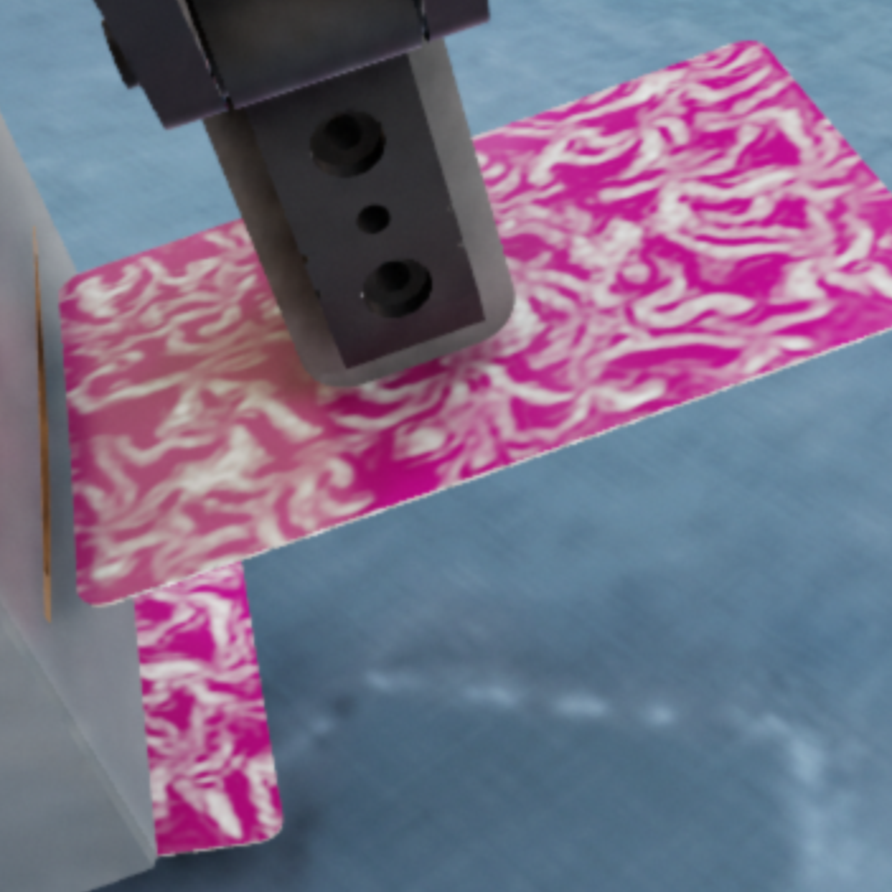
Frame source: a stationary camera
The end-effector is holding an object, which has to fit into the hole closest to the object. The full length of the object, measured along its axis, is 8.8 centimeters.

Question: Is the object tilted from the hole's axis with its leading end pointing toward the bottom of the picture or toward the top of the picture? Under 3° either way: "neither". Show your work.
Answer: Leading end at (68, 428)
50 mm back along its center line: (524, 268)
If it were straight, that would be at (526, 273)
The difference has a component of 6.1 px toward the top of the picture
At about 9.5 px/mm, that's 6.1 / 9.5 = 0.6 mm
Its back end leans asin(0.6 / 50) = 1° that way, so its leading end points toward the bottom of the picture
=> neither
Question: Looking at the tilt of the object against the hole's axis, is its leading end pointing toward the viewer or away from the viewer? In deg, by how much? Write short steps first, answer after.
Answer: If it were straight, the object would be seen about 79° from end-on
It's seen about 79° from end-on
Its back end leans 79 - 79 = 0°
=> 0°
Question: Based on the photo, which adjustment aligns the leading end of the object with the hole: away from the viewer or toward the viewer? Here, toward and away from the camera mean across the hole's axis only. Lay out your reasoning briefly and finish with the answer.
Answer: Leading end at (68, 428), hole at (42, 396)
Gap along the axis ≈ 2.6 mm
Pushed straight in, it lands at (43, 436)
Its miss has a component of 12.3 px toward the viewer
Scale that way ≈ 2.1 px/mm
Offset = 12.3 / 2.1 = 5.9 mm
=> away
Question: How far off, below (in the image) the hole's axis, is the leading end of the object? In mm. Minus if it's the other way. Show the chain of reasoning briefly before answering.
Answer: Leading end at (68, 428), hole at (42, 396)
Gap along the axis ≈ 2.6 mm
Pushed straight in, it lands at (43, 436)
Its miss has a component of 38.3 px toward the bottom of the picture
Scale that way ≈ 9.6 px/mm
Offset = 38.3 / 9.6 = 4.0 mm
=> 4.0
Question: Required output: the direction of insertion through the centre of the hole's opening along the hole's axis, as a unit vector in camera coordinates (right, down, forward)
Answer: [-0.94, 0.32, -0.09]
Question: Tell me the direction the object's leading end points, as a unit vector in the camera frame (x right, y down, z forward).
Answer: [-0.94, 0.34, -0.08]
